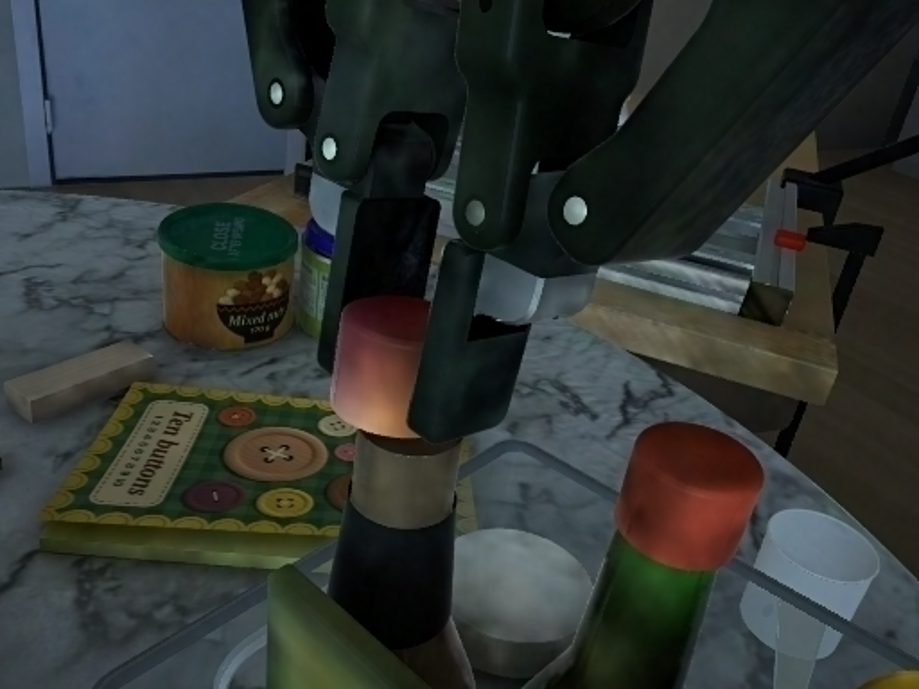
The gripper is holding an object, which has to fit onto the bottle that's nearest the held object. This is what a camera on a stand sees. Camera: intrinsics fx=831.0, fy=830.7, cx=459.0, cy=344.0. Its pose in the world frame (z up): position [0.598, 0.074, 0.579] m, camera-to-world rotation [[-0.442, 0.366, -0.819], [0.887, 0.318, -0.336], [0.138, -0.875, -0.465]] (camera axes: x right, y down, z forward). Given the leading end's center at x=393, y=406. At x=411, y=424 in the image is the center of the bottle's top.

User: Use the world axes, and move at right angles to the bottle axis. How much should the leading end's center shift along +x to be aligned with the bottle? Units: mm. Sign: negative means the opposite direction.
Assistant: -0.6
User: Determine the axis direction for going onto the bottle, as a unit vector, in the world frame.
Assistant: [0.00, 0.00, -1.00]
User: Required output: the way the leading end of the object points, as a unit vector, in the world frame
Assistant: [0.10, 0.00, -0.99]
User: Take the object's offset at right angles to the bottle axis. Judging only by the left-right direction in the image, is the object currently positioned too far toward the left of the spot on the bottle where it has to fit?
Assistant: Yes
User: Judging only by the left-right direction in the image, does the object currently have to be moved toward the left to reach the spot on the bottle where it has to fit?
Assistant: No
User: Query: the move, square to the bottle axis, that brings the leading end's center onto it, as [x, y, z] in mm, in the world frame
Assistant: [-0.6, 4.1, 0.0]
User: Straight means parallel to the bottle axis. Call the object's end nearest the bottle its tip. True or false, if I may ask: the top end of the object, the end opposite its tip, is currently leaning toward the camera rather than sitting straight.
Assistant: False
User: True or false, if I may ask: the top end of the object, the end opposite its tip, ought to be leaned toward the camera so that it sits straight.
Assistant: True
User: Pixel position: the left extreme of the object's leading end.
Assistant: x=329, y=396
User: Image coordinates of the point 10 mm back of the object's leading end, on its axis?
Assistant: x=401, y=361
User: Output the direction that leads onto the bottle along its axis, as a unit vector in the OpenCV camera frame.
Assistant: [-0.14, 0.87, 0.46]
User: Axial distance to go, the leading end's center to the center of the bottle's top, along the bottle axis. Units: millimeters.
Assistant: 2.8 mm
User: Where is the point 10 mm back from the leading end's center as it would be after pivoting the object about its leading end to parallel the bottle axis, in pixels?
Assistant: x=398, y=363
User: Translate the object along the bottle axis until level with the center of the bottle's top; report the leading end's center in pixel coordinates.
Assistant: x=392, y=418
